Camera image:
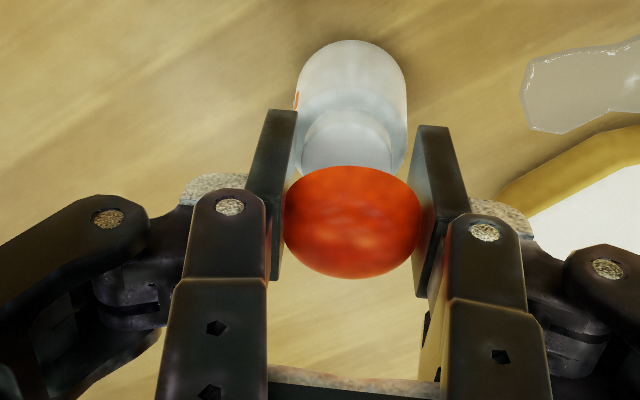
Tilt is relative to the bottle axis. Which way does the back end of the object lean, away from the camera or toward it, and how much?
Away from the camera, 20 degrees.
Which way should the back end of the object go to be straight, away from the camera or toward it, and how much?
Toward the camera, 20 degrees.
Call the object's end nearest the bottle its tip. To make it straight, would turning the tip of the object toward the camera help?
No
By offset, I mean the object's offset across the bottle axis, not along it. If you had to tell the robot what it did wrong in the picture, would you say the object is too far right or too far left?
I'd say it's too far right.
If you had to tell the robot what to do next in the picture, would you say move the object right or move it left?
I'd say move it left.
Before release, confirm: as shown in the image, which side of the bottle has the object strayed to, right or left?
Right
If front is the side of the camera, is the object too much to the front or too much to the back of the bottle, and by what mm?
Too much to the back, 2.2 mm.
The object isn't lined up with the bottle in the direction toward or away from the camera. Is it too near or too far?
Too far
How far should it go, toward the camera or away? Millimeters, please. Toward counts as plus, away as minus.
+2.2 mm
